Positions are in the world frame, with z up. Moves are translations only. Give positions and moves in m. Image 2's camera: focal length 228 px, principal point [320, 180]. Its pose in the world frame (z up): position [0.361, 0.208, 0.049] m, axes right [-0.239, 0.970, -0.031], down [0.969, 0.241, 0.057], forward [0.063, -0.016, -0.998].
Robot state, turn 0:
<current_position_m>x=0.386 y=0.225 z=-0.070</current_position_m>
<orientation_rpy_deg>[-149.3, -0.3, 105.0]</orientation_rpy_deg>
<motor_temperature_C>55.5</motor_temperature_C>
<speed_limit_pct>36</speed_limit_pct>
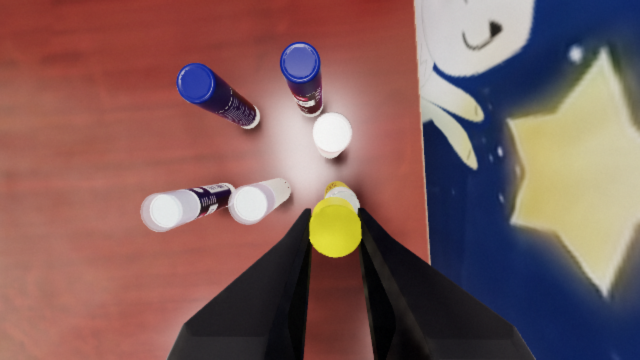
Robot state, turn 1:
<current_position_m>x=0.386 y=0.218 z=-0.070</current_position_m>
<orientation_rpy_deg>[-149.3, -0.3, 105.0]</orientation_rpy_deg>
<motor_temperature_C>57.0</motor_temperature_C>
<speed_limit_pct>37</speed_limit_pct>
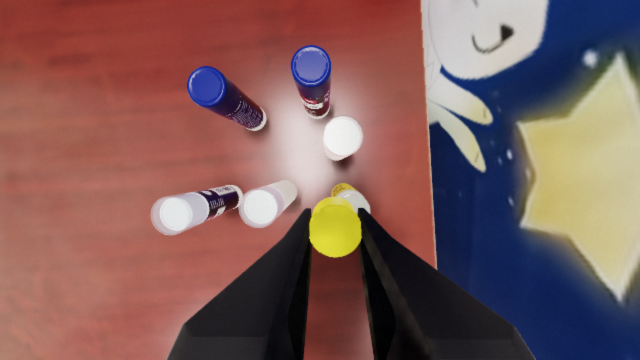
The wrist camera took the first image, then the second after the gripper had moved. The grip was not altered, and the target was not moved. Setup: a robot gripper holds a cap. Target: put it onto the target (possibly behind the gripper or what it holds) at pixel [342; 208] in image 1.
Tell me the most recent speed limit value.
37%

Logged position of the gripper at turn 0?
x=0.386 y=0.225 z=-0.070
